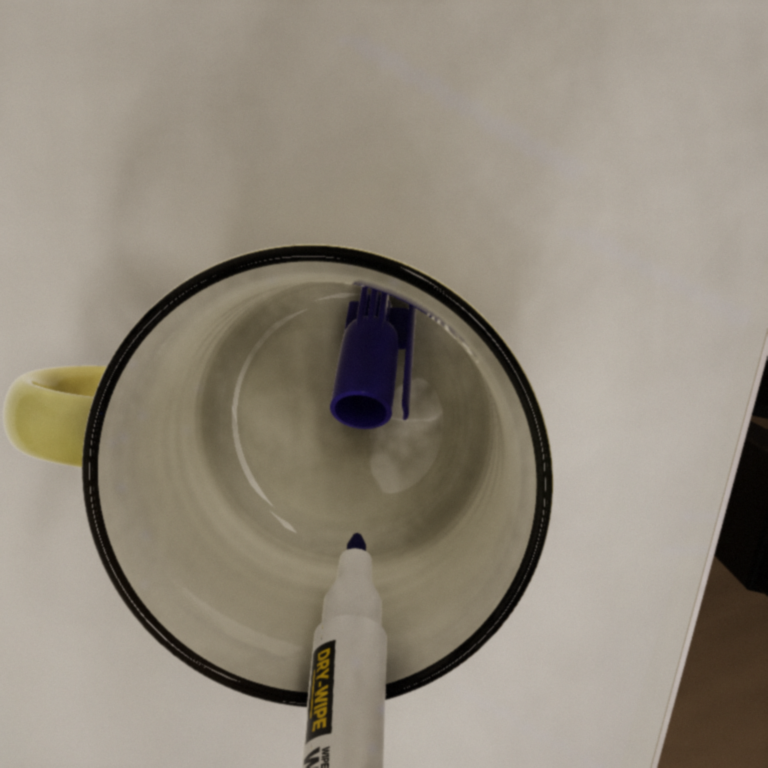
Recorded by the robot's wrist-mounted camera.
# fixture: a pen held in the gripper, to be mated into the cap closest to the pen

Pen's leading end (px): (357, 534)
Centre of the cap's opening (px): (360, 411)
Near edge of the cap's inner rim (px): (362, 395)
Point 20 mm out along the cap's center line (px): (351, 478)
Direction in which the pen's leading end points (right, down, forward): [0.02, -0.61, 0.79]
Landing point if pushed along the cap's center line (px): (372, 420)
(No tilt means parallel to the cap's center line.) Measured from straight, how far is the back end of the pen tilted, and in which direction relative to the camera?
14°, toward the camera
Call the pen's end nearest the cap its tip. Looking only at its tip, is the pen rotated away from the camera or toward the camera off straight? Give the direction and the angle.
Away from the camera, 14°
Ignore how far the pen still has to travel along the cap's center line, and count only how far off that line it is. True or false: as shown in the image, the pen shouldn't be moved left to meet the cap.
False
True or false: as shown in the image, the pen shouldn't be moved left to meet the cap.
False
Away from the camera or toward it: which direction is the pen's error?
Away from the camera.
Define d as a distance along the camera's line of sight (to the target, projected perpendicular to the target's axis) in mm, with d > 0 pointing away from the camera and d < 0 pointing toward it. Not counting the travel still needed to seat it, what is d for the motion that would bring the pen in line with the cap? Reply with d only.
-3
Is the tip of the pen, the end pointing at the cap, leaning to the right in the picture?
No
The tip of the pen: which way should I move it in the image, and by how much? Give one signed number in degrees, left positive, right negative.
-3°
